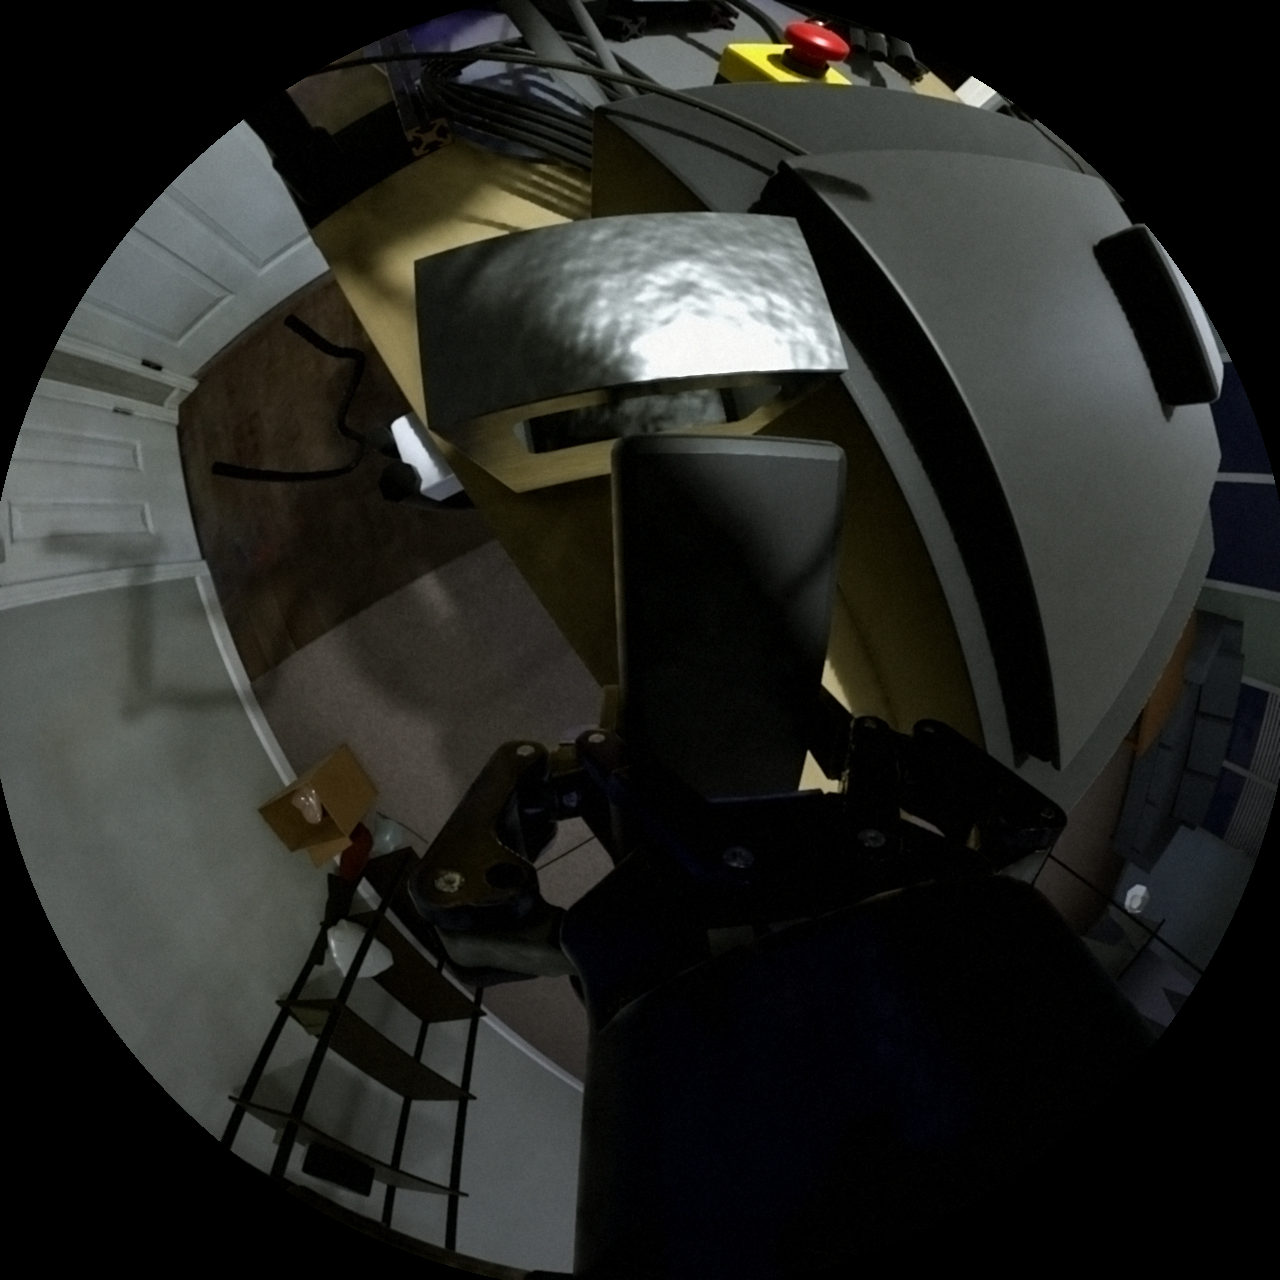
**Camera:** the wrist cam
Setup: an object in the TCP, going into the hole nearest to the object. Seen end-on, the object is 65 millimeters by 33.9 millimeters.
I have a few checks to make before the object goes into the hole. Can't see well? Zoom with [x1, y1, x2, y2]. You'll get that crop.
[360, 160, 1080, 880]
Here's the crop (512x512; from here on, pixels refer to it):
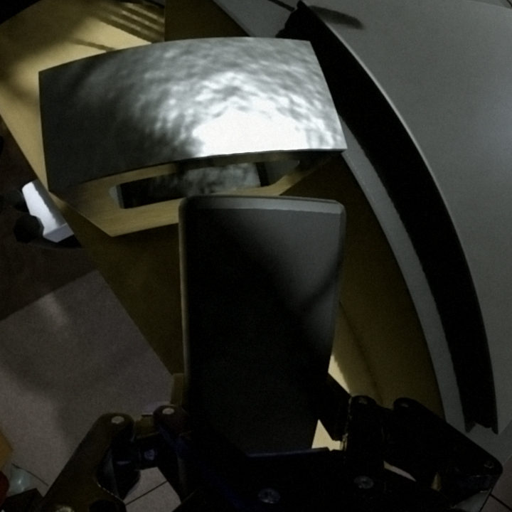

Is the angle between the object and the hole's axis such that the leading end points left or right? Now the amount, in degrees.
11.3° right

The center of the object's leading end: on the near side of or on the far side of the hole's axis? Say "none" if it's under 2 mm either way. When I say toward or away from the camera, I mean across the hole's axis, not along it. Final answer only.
far side

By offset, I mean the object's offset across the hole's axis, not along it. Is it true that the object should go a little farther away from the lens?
No

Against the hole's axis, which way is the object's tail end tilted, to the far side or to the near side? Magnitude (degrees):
10.2° to the far side

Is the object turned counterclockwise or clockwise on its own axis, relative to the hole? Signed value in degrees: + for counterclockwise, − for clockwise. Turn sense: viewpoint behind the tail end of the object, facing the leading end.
1.0

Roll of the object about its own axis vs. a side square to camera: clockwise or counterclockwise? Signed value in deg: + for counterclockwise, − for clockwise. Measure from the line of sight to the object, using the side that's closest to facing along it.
-16.5

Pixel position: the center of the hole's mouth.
(203, 183)

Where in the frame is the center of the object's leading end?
(260, 196)

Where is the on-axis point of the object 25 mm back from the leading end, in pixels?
(259, 255)

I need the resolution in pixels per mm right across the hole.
2.6

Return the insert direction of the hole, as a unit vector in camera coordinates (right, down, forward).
[-0.19, -0.96, -0.21]

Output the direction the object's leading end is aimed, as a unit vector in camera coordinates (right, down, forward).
[-0.02, -0.91, -0.41]

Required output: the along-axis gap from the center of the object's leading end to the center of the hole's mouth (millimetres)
8.2

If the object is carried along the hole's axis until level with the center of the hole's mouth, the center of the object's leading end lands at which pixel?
(256, 177)

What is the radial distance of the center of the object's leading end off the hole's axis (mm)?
21.8

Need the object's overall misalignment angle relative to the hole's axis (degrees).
15.2
